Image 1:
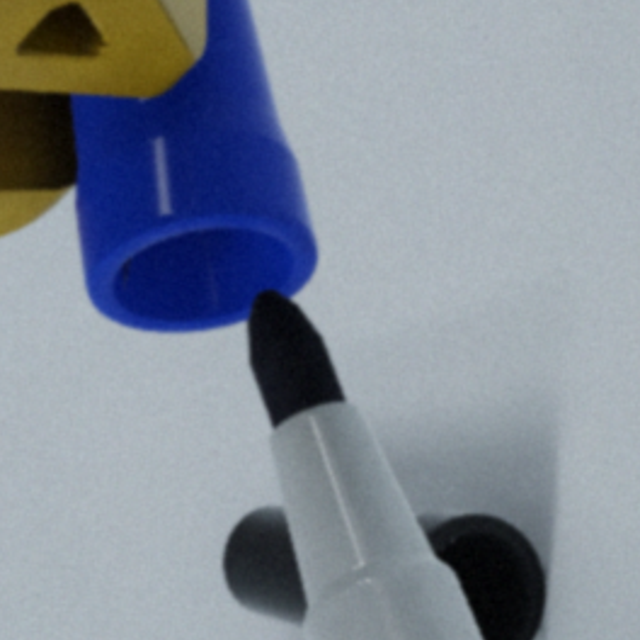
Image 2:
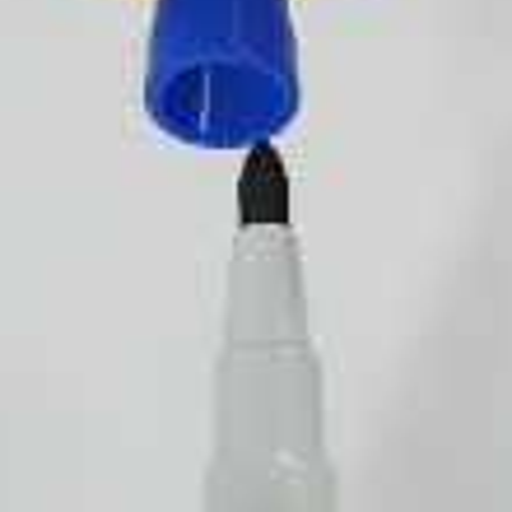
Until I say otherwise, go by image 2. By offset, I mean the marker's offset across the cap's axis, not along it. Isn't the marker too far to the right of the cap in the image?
Yes
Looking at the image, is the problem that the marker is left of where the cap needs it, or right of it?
It's right of it.
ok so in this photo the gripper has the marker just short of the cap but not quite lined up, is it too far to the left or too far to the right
too far to the right
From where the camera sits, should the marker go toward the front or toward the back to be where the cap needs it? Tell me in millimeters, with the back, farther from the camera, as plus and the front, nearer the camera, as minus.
-1.5 mm
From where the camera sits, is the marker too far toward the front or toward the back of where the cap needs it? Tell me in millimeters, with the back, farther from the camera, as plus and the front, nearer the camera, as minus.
+1.5 mm
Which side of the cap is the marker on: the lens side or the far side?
the far side
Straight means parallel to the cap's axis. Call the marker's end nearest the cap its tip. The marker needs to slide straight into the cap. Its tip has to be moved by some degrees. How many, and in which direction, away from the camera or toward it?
12 degrees, away from the camera.
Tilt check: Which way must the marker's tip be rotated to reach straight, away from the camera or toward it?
The tip must be rotated 12° away from the camera.
